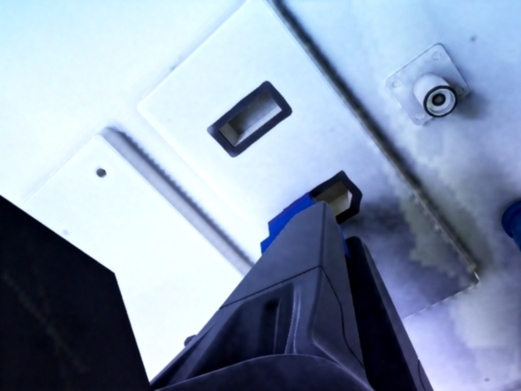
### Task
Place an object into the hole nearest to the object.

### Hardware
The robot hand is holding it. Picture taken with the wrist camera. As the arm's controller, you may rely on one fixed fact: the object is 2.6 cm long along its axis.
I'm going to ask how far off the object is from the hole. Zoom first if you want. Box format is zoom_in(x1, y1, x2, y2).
zoom_in(210, 120, 380, 290)
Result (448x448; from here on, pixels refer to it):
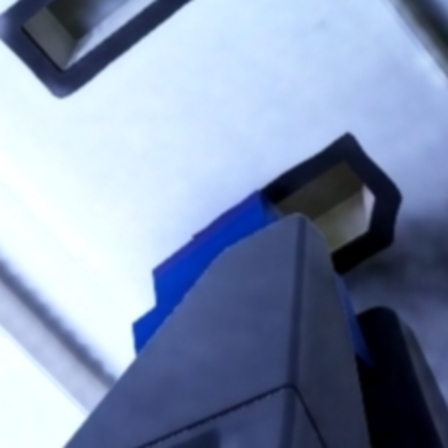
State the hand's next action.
Tilt the object's tail end 10° to the left and 4° nearer to the camera, pivoting on its leading end. Move the object 9.6 mm to the right and 1.4 mm nearer to the camera. Then guide it straight in.
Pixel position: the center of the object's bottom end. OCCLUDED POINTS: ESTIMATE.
[225, 250]
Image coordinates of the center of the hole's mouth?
[305, 229]
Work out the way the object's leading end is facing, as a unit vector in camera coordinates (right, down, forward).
[-0.06, -0.54, 0.84]
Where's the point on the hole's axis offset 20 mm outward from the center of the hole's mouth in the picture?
[308, 324]
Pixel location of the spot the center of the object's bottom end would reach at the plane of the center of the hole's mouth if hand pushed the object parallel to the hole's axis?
[226, 236]
